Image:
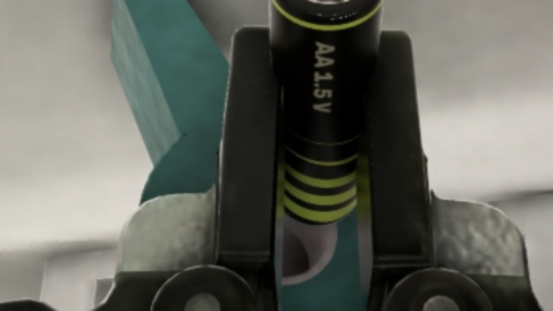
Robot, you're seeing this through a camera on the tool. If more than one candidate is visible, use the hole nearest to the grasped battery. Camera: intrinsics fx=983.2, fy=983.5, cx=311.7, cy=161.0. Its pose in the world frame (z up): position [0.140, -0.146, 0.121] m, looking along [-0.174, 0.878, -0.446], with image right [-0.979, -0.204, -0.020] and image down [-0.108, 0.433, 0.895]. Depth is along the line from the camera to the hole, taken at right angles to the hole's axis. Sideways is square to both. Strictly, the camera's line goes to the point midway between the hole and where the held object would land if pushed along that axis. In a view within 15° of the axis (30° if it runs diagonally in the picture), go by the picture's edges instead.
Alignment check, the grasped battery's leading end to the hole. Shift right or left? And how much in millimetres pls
Left, 3.0 mm

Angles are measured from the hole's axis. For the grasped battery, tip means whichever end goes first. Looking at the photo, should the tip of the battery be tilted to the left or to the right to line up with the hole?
To the left.

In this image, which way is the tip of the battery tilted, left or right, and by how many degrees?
Right, 12 degrees

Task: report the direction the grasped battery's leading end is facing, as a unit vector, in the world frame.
[-0.18, 0.98, 0.12]

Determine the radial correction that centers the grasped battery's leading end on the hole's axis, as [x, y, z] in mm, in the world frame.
[3.1, 0.0, -0.4]

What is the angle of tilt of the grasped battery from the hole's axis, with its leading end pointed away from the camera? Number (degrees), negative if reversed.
-3

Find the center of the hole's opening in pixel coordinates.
(279, 228)

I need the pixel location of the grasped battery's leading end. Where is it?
(316, 193)

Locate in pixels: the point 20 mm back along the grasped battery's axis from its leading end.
(320, 121)

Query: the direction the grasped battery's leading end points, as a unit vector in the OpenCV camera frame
[-0.02, 0.55, 0.83]

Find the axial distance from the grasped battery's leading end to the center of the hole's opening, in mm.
16.8 mm

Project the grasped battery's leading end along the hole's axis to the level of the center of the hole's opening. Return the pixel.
(297, 232)
